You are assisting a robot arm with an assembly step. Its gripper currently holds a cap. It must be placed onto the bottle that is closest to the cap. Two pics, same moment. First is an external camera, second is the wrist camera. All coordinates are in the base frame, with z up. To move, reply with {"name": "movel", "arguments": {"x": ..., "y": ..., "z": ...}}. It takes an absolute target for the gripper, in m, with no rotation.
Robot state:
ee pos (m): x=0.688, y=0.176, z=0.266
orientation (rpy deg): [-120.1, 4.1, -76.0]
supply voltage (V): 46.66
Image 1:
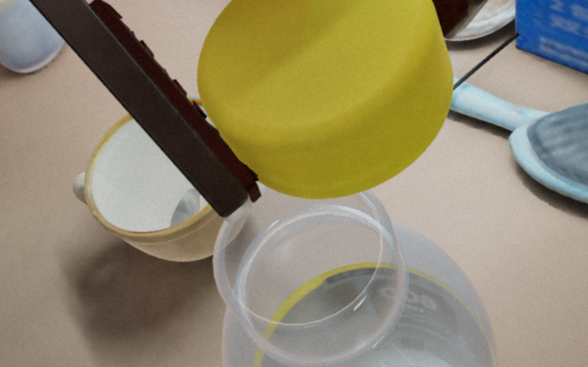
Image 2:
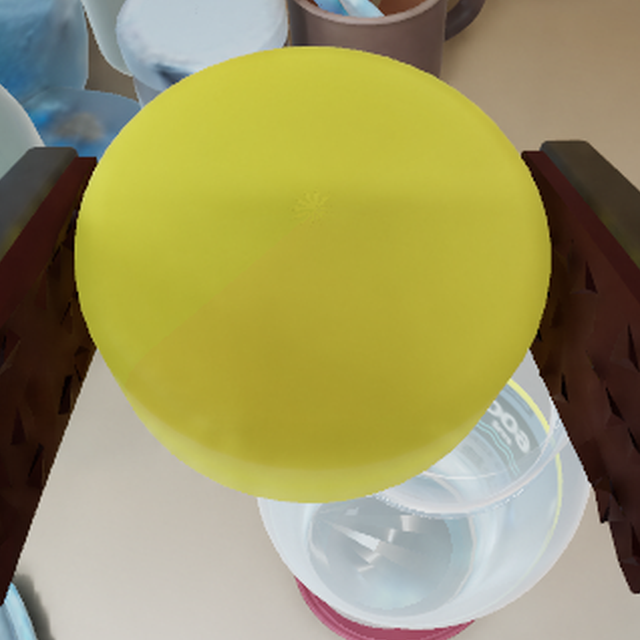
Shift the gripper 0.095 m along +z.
{"name": "movel", "arguments": {"x": 0.688, "y": 0.176, "z": 0.361}}
